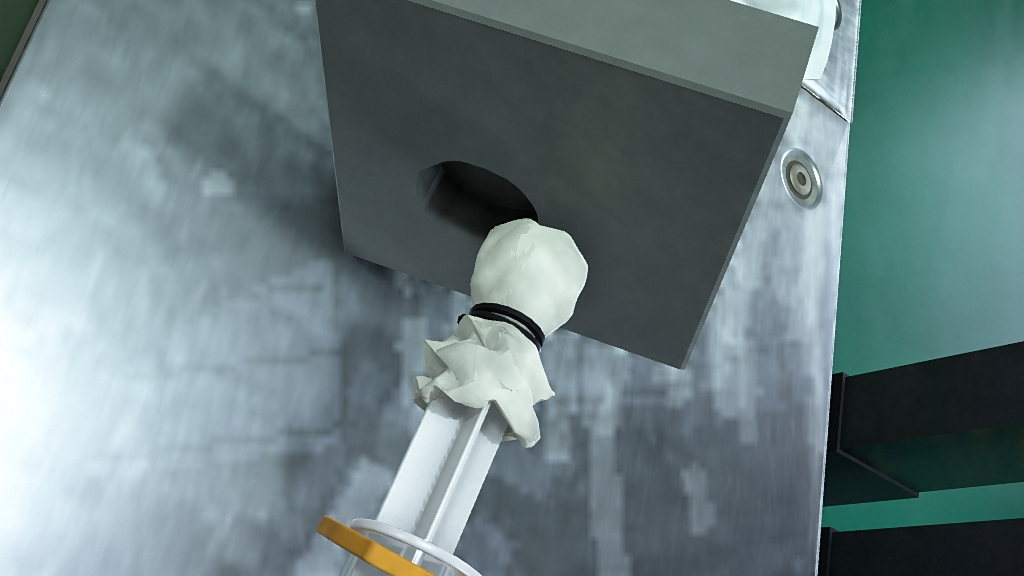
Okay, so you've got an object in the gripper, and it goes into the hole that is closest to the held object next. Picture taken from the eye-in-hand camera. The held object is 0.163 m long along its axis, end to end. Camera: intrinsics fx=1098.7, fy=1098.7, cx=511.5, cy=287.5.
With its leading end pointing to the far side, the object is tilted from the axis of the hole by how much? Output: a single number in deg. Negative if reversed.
-7
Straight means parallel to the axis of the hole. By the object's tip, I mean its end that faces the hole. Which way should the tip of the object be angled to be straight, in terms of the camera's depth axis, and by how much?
Away from the camera, 7°
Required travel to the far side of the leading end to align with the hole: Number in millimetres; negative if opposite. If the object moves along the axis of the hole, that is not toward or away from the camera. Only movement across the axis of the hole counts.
+9
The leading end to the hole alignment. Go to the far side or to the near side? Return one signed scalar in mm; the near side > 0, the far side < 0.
-9
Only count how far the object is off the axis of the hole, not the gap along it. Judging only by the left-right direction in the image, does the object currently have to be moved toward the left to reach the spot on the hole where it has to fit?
Yes
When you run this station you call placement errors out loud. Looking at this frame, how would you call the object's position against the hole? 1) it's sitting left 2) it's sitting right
2
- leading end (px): [549, 236]
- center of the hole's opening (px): [477, 208]
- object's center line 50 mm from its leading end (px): [435, 493]
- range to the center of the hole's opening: 20.5 cm
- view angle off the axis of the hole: 56°
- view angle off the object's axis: 63°
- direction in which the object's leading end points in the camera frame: [0.37, -0.84, 0.40]
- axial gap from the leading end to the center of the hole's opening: 5 mm
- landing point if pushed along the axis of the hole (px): [558, 213]
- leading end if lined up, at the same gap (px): [466, 230]
